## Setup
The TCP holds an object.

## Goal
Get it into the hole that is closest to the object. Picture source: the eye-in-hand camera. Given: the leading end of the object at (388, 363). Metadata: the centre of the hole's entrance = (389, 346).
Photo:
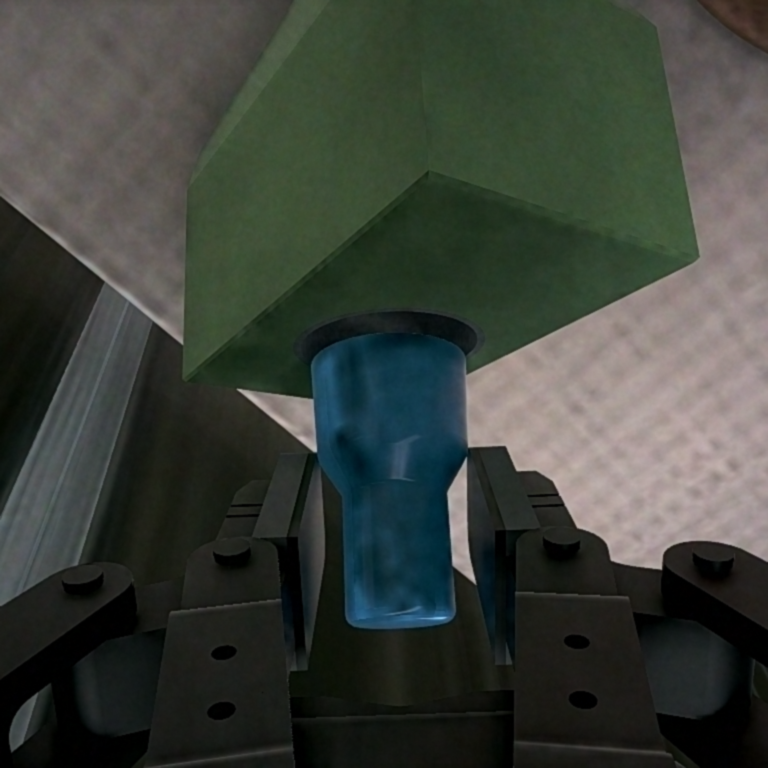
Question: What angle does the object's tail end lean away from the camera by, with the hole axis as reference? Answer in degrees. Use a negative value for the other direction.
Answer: -2
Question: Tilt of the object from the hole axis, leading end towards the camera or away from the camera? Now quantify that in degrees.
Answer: away, 2 degrees
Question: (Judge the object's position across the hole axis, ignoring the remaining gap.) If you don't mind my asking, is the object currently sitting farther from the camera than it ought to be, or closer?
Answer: farther
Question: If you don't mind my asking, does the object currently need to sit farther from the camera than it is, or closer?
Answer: closer
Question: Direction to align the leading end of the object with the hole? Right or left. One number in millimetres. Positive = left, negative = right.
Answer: -0.3
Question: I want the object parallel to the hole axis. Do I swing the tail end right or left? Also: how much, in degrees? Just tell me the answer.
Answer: 0 degrees
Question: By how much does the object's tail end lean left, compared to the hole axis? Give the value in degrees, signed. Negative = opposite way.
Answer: 0
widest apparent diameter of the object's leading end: 154 px
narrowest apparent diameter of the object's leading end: 59 px
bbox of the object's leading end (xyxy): [311, 331, 465, 390]
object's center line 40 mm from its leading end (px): (398, 580)
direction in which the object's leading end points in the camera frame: [-0.04, -0.93, 0.36]
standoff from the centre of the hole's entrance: 1.2 mm
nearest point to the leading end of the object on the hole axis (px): (389, 352)
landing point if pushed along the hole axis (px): (388, 357)
